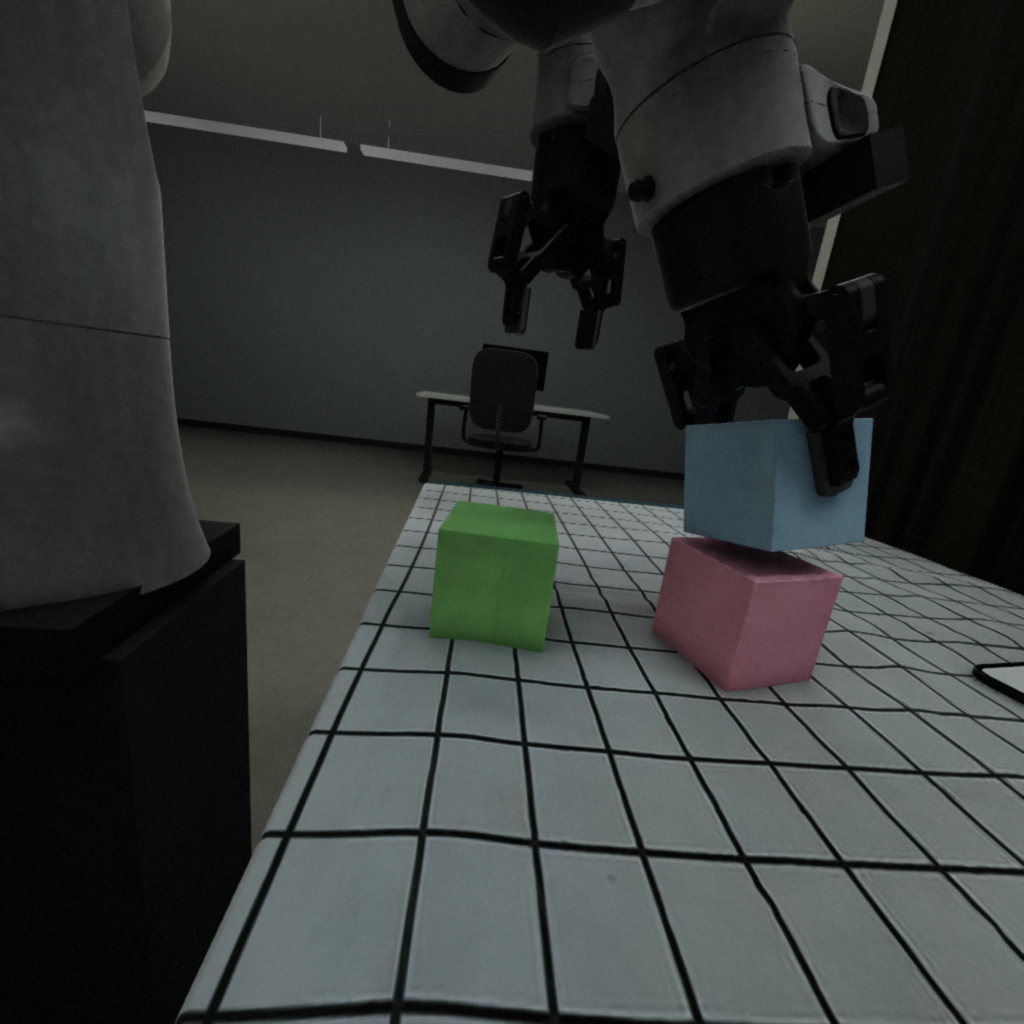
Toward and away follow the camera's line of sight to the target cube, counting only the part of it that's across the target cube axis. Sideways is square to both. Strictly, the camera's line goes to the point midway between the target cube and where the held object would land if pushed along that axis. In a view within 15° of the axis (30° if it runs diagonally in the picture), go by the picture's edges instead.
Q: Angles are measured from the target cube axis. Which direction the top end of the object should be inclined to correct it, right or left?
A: It should be inclined to the right.
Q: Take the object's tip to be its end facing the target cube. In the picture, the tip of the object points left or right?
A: right
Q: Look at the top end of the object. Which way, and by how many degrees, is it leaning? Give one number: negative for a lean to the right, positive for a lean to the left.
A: +11°
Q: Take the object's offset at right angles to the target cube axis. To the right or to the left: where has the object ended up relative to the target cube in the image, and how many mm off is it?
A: To the right, 5.5 mm
